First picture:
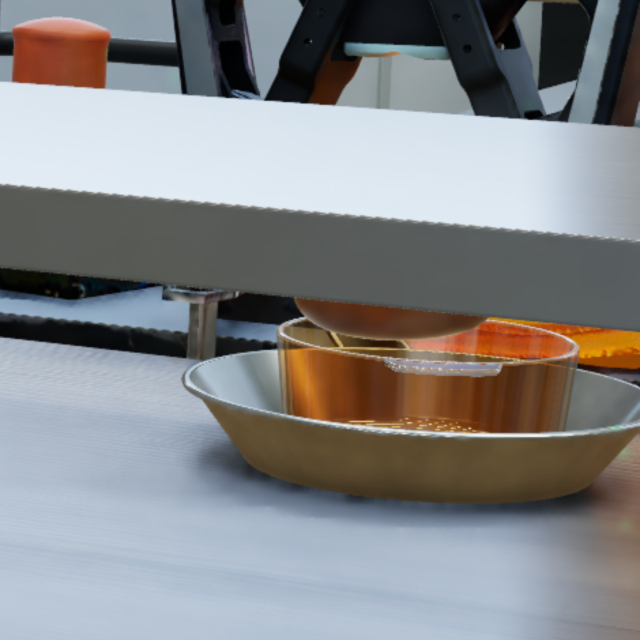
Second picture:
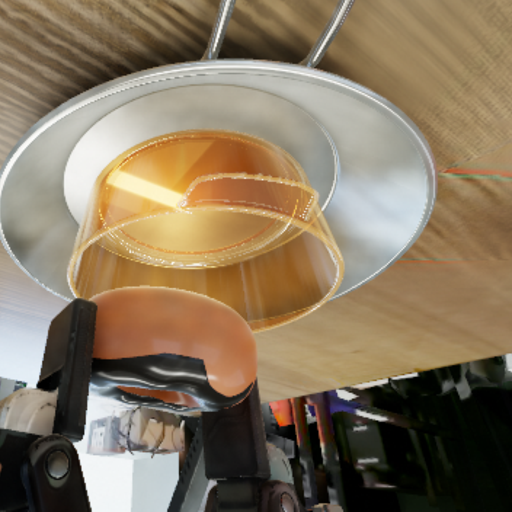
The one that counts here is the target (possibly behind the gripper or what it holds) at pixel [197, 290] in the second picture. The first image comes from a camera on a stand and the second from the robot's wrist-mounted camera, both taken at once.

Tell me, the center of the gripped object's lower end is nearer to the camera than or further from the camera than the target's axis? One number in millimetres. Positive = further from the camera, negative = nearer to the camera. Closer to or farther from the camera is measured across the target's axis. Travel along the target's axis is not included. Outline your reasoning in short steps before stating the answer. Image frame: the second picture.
The second picture: leading end at (160, 309), target at (197, 290)
The first picture: leading end at (393, 322), target at (427, 336)
Let g be the gap along the axis, d the offset away from the second picture's camera, and s the offset to the right in the second picture
s ≈ -12.0 mm
In the second picture it looks 6.0 mm out along the axis: 0.89 g + 0.46 d + 0.02 s = 6.0
In the first picture it looks 3.6 mm out along the axis: 0.99 g - 0.15 d + 0.06 s = 3.6
Solving: g = 5.0 mm, d = 4.0 mm
So: 4.0
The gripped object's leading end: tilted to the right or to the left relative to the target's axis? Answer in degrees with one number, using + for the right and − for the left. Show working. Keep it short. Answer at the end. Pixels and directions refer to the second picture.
Leading end at (160, 309)
20 mm back along its center line: (156, 371)
If it were straight, that would be at (160, 369)
The difference has a component of 4.6 px to the left
At about 3.26 px/mm, that's 4.6 / 3.26 = 1.4 mm
Its tail end leans asin(1.4 / 20) = 4° that way, so its leading end points to the right
So: 4
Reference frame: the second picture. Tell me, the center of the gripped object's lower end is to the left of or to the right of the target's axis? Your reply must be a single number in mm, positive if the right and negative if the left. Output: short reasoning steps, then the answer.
Leading end at (160, 309), target at (197, 290)
Gap along the axis ≈ 5.0 mm
Pushed straight in, it lands at (161, 296)
Its miss has a component of 36.6 px to the left
Scale that way ≈ 3.04 px/mm
Offset = 36.6 / 3.04 = 12.0 mm
So: -12.0
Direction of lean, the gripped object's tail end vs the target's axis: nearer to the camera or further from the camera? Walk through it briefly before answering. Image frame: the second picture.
Leading end at (160, 309)
20 mm back along its center line: (156, 371)
If it were straight, that would be at (160, 369)
The difference has a component of 2.2 px further from the camera
At about 1.0 px/mm, that's 2.2 / 1.0 = 2.2 mm
Its tail end leans asin(2.2 / 20) = 6° that way, so its leading end points nearer to the camera
So: further
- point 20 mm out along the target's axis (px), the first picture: (430, 268)
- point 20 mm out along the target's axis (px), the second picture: (200, 350)
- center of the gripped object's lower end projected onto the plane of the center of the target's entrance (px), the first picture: (392, 339)
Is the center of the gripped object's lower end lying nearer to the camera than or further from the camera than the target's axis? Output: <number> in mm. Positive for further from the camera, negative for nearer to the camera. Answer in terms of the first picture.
-8.2
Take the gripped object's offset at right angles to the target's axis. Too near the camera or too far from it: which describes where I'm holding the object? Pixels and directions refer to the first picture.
Too near the camera.
